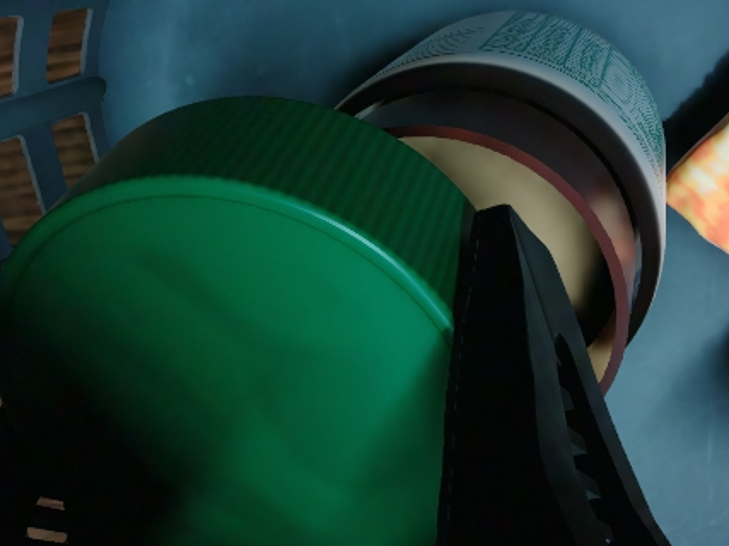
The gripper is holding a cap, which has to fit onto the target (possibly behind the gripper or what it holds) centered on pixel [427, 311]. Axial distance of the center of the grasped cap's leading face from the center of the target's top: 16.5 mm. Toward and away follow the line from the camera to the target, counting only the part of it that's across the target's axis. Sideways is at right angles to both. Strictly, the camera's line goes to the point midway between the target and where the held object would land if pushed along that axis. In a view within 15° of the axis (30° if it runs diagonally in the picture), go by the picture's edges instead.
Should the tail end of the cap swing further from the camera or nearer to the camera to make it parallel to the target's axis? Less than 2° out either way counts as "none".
nearer

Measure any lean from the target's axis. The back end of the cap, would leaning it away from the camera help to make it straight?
No

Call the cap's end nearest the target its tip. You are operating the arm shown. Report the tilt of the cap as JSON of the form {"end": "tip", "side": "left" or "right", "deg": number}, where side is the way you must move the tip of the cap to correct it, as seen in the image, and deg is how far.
{"end": "tip", "side": "right", "deg": 7}

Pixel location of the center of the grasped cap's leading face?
(281, 321)

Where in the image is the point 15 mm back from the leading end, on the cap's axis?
(248, 384)

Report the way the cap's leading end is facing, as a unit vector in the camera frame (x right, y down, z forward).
[0.27, -0.56, 0.79]

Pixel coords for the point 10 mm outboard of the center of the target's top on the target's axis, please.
(411, 341)

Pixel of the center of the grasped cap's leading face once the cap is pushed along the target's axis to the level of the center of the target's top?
(319, 275)

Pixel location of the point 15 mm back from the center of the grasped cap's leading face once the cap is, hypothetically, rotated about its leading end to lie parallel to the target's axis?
(239, 372)

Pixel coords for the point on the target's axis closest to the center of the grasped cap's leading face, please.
(400, 363)

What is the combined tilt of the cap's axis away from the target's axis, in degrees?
8°
